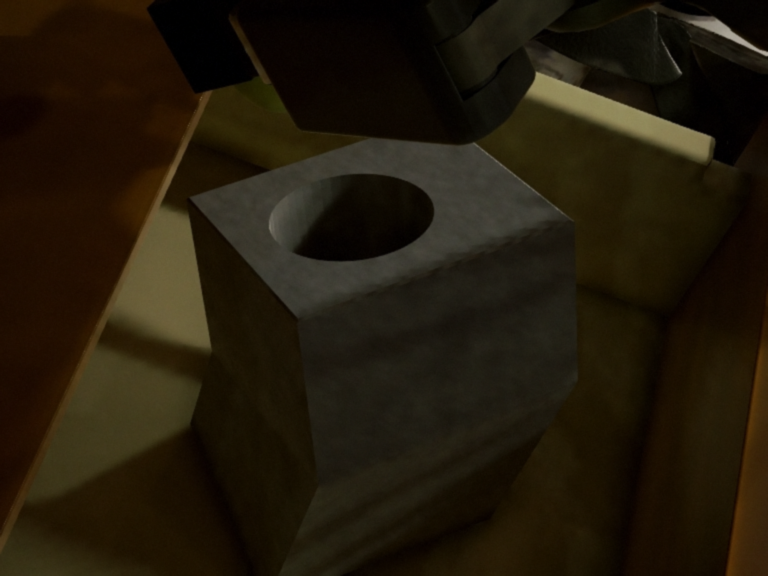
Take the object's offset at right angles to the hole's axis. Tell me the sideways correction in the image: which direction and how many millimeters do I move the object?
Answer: Right, 12.7 mm

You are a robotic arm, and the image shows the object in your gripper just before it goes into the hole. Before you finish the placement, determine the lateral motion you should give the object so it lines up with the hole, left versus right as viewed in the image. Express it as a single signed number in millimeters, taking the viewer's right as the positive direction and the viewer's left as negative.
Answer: +12.7 mm

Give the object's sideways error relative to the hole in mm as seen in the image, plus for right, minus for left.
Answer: -12.7 mm

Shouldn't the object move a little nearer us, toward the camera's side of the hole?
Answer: Yes
